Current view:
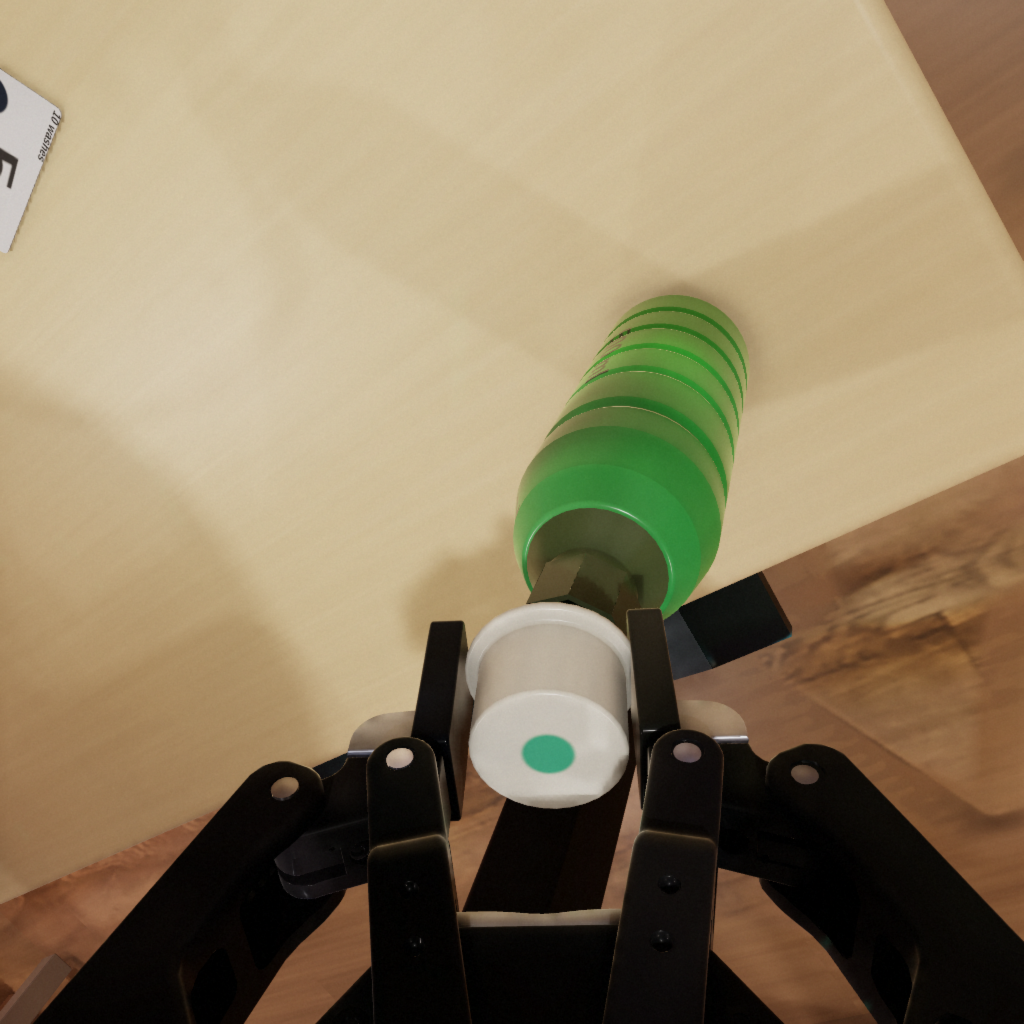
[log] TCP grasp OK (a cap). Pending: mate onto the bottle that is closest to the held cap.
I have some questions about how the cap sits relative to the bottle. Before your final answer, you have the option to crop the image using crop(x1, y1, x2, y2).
crop(370, 300, 870, 800)
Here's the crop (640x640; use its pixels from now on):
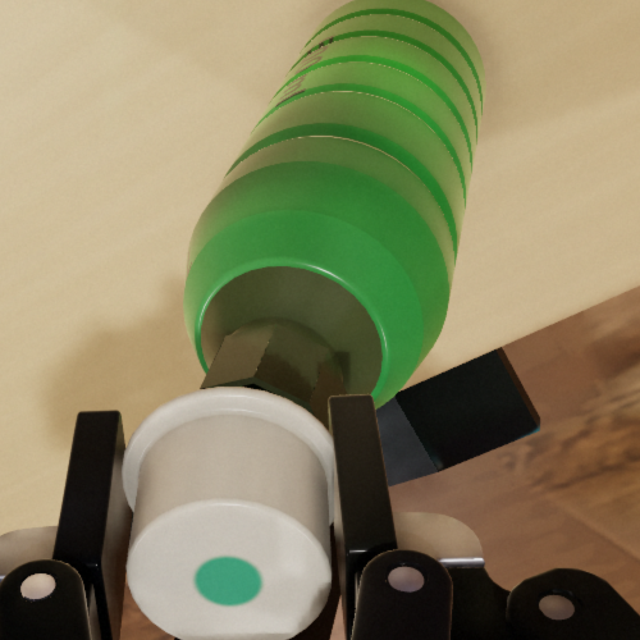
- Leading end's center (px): [233, 474]
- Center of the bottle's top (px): [254, 441]
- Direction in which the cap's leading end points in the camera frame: [0.07, -0.52, 0.85]
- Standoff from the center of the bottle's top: 31.0 mm
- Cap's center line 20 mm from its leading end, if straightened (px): [200, 556]
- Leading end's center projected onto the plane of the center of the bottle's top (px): [274, 372]
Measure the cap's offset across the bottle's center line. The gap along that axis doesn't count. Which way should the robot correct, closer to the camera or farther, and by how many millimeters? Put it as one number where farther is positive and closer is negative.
+16.6 mm
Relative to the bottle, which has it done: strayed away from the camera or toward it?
toward
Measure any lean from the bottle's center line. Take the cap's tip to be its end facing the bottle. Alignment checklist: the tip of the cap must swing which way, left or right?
right
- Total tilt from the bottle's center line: 12 degrees
